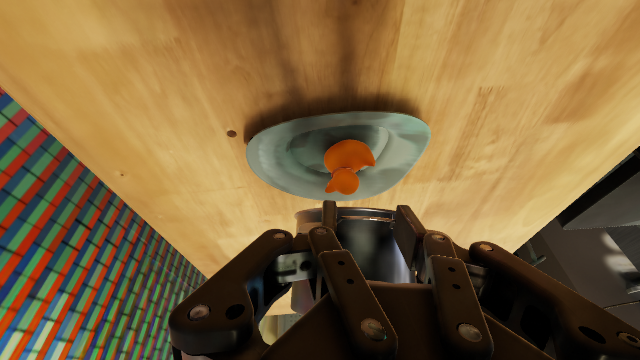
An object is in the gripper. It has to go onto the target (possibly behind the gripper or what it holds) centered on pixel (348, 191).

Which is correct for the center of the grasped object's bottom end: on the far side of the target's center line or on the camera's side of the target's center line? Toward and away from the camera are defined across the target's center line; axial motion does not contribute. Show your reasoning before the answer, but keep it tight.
Leading end at (353, 218), target at (348, 191)
Gap along the axis ≈ 33.4 mm
Pushed straight on, it lands at (348, 185)
Its miss has a component of 5.9 px towards the camera
Scale that way ≈ 0.67 px/mm
Offset = 5.9 / 0.67 = 8.8 mm
So: camera's side
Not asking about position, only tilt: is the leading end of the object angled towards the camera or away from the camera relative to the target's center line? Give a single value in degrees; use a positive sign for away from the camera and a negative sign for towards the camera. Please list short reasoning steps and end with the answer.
If it were straight, the object would be seen about 60° from end-on
It's seen about 81° from end-on
Its back end leans 81 - 60 = 21° away from the camera, so its leading end points towards the camera
So: -21
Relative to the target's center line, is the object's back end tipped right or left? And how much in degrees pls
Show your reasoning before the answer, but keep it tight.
Leading end at (353, 218)
20 mm back along its center line: (353, 244)
If it were straight, that would be at (357, 241)
The difference has a component of 4.8 px left
At about 1.31 px/mm, that's 4.8 / 1.31 = 3.7 mm
Its back end leans asin(3.7 / 20) = 11° that way, so its leading end points right
So: left, 11 deg
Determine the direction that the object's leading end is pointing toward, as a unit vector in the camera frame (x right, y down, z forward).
[0.05, -0.95, 0.30]
